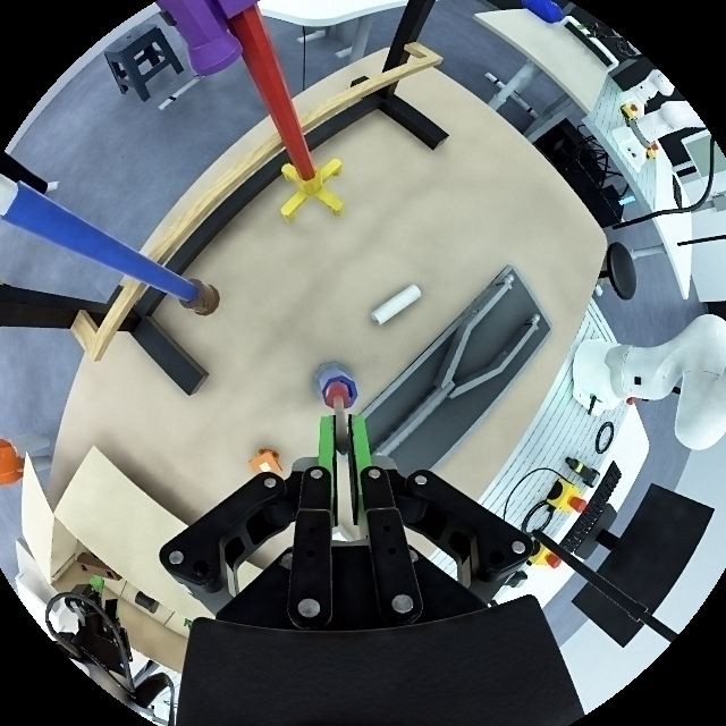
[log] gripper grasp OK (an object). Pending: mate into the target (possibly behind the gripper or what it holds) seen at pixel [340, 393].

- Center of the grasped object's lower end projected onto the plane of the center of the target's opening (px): (337, 390)

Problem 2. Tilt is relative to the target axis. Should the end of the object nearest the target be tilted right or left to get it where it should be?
left

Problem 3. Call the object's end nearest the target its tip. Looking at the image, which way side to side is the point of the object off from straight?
Right

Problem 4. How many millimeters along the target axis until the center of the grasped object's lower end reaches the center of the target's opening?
Unclear from nearly end-on: roughly 0 to 24 mm. A side view would settle it.
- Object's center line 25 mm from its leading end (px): (338, 400)

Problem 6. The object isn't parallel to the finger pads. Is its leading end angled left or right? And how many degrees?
1° left
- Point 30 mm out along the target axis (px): (343, 399)
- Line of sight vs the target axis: 11°

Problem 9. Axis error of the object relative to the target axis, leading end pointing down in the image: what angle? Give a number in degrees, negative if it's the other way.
-7
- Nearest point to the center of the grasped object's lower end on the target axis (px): (340, 394)
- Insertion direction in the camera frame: [-0.18, -0.07, 0.98]
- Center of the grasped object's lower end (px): (337, 391)
